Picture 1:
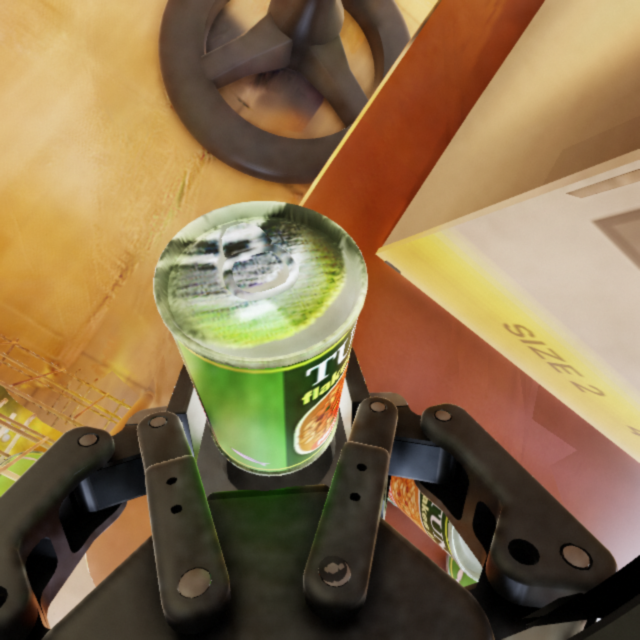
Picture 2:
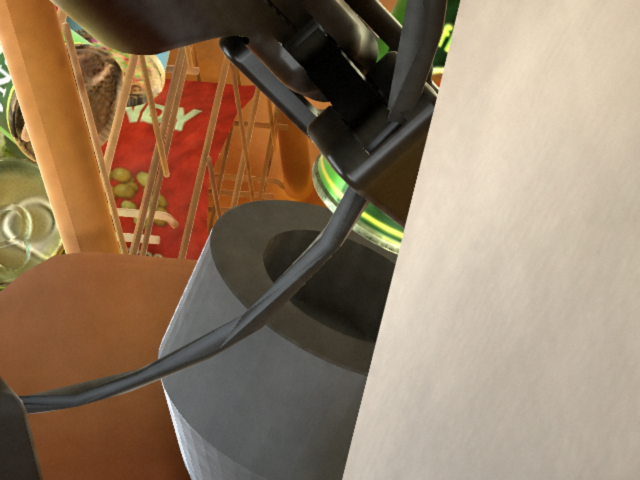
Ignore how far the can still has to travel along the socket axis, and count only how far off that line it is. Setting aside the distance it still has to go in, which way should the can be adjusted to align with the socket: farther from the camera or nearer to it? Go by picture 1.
Nearer
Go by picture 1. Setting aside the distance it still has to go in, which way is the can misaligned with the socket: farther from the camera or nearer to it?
Farther
